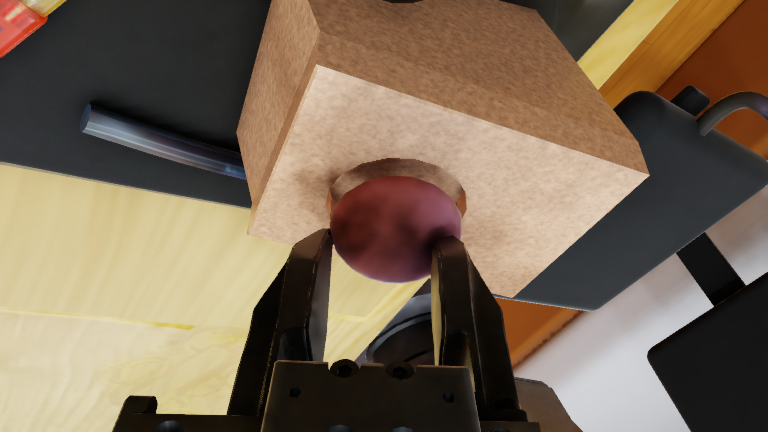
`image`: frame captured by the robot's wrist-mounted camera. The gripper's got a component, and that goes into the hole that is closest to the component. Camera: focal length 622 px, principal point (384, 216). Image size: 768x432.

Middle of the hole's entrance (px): (396, 207)
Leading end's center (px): (396, 222)
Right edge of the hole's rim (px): (467, 206)
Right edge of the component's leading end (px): (460, 222)
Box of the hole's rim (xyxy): [326, 158, 466, 248]
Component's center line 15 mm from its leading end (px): (396, 258)
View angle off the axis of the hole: 51°
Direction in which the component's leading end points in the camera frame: [0.01, -0.67, 0.74]
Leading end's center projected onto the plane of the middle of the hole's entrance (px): (395, 200)

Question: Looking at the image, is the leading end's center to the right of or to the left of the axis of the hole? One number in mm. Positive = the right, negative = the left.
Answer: 0

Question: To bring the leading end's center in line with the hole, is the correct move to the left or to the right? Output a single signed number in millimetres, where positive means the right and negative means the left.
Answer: 0

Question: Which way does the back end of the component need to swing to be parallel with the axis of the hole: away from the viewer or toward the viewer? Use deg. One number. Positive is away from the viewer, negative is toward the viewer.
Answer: +9

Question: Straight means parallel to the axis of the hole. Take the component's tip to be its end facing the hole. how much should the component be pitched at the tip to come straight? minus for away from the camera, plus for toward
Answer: +9°

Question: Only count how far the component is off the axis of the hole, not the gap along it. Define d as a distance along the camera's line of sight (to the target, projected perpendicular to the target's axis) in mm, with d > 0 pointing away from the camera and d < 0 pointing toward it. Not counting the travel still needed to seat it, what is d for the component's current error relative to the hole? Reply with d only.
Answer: -3

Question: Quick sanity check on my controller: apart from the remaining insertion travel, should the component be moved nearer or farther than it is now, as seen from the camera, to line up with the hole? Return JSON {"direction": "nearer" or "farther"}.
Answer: {"direction": "farther"}
